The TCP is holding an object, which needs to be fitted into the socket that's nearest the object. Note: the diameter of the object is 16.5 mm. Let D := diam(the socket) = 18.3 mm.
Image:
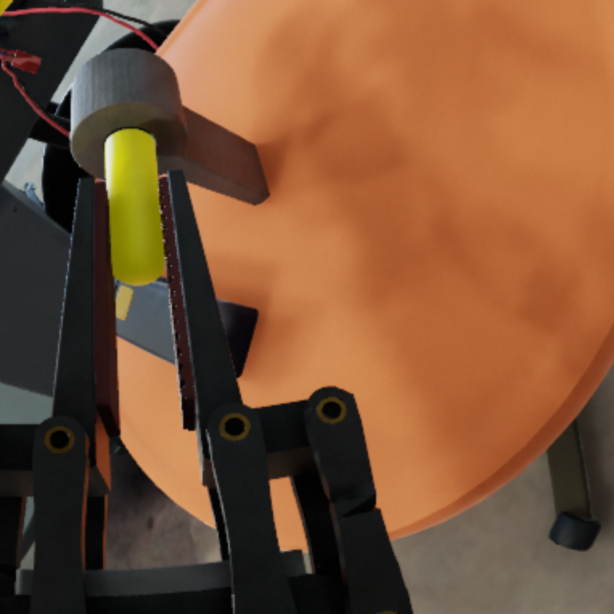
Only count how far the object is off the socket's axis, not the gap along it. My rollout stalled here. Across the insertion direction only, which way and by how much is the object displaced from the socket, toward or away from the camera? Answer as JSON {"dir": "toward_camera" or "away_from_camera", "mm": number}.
{"dir": "toward_camera", "mm": 4.9}

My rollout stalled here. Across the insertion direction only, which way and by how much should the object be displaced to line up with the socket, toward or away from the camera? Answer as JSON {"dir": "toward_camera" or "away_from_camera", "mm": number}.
{"dir": "away_from_camera", "mm": 4.9}

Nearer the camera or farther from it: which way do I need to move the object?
Farther from it.

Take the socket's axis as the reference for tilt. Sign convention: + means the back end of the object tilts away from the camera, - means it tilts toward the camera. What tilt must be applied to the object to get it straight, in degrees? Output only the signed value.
-5

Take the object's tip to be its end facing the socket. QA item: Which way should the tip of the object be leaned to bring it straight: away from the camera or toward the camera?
The tip should be leaned 5° away from the camera.

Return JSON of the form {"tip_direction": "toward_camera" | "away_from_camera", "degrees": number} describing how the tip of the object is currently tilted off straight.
{"tip_direction": "toward_camera", "degrees": 5}
